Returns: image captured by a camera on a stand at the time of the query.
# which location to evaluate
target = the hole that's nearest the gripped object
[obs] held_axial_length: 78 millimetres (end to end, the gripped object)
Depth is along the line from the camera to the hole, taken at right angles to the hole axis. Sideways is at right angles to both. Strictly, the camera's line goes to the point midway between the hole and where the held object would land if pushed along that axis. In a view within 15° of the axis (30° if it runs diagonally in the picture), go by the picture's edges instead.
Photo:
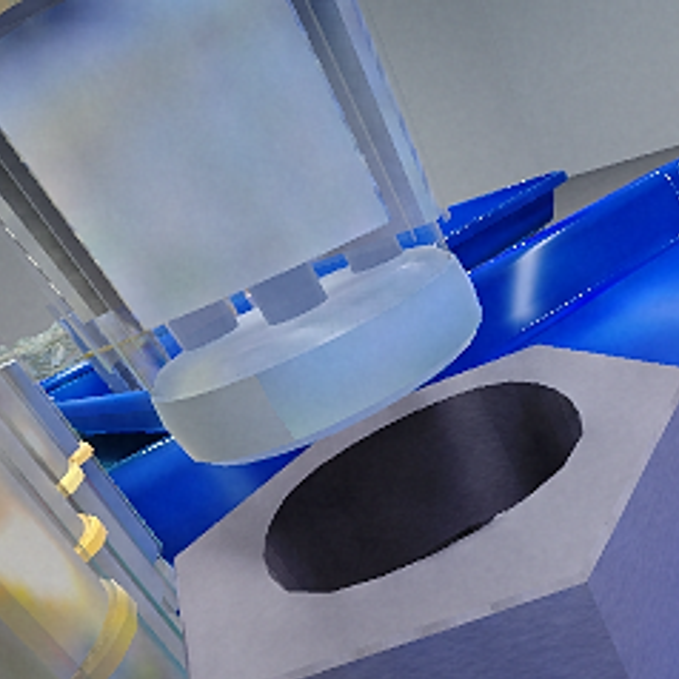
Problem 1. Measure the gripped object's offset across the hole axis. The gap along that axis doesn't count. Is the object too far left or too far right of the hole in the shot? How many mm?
Left, 3.0 mm
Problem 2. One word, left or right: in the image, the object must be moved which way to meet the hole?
right
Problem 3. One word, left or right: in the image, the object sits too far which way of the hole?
left
